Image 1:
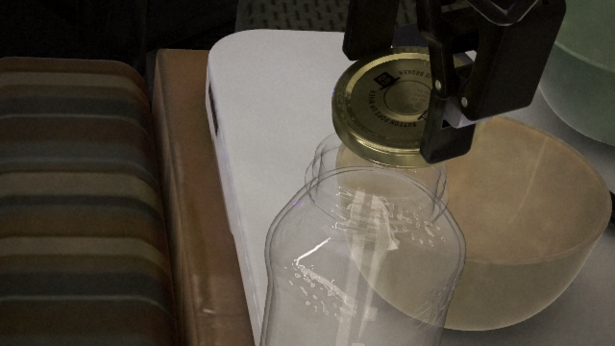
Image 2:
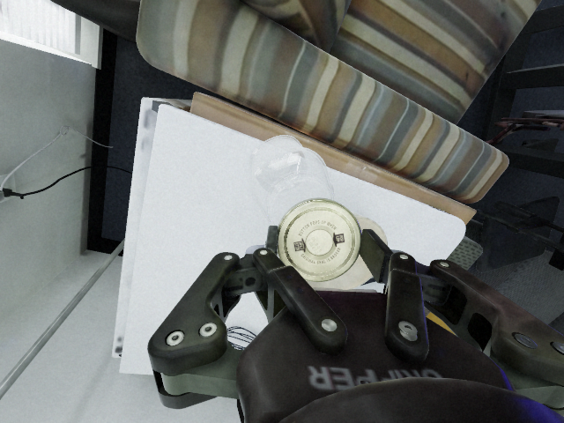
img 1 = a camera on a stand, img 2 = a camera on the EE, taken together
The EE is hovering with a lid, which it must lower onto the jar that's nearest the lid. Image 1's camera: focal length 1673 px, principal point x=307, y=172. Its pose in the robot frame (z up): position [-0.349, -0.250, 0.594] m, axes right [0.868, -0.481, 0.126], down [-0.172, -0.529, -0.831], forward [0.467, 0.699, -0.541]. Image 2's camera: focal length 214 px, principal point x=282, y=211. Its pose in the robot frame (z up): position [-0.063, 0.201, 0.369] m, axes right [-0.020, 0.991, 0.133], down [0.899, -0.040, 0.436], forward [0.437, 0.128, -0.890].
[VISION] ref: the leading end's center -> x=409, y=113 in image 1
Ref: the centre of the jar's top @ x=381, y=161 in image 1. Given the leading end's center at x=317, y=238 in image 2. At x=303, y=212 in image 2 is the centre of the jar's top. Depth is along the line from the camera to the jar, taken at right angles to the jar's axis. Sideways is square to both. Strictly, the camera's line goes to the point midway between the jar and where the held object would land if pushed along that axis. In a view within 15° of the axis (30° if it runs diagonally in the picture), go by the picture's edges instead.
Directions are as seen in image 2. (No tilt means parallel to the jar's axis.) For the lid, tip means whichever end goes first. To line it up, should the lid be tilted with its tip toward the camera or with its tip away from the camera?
Tilt it 17° with its tip toward the camera.

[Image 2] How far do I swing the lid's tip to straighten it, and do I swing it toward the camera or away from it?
17°, toward the camera

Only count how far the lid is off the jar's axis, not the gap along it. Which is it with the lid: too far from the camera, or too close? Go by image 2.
Too far from the camera, 19 mm.

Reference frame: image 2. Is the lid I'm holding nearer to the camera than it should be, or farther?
It's farther than it should be.

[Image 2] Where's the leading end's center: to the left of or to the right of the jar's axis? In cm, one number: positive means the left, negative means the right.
0.0
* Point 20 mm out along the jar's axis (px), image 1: x=388, y=121
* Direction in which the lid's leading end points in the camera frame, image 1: [0.05, 0.68, 0.73]
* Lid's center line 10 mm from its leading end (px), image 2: x=319, y=242
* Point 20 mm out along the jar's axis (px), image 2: x=308, y=223
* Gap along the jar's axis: 1.5 cm
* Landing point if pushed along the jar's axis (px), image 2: x=312, y=229
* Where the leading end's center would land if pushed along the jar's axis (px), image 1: x=403, y=143

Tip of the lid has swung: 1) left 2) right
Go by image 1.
2

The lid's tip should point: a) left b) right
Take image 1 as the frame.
a
